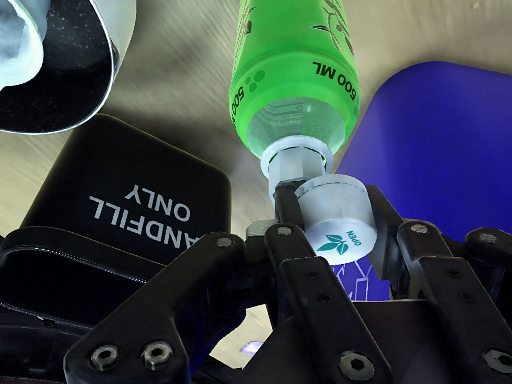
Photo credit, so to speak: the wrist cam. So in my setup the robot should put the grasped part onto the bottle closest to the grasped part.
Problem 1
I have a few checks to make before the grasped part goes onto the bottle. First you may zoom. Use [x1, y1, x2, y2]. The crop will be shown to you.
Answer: [250, 110, 440, 300]
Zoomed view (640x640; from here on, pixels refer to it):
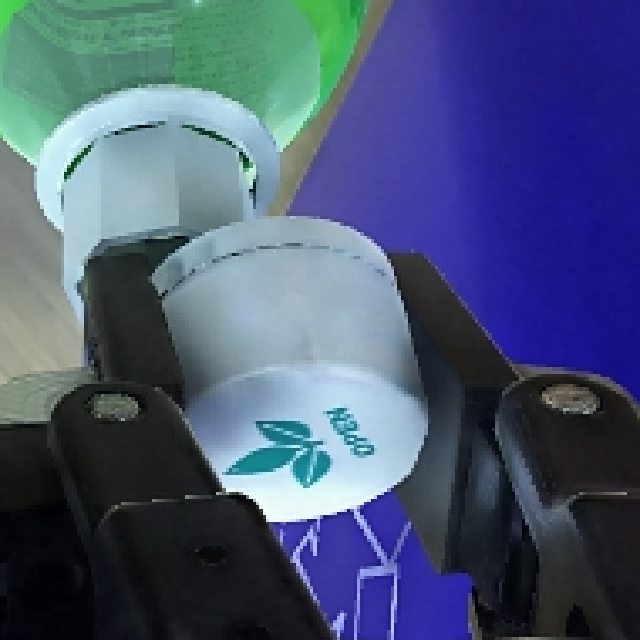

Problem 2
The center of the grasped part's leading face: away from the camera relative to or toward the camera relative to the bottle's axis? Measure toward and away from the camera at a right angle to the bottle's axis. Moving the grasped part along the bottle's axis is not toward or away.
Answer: Toward
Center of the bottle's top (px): (162, 292)
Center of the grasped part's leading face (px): (264, 302)
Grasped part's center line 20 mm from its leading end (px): (291, 446)
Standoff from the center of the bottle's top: 7 mm
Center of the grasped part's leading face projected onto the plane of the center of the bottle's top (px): (259, 258)
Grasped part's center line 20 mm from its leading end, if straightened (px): (280, 448)
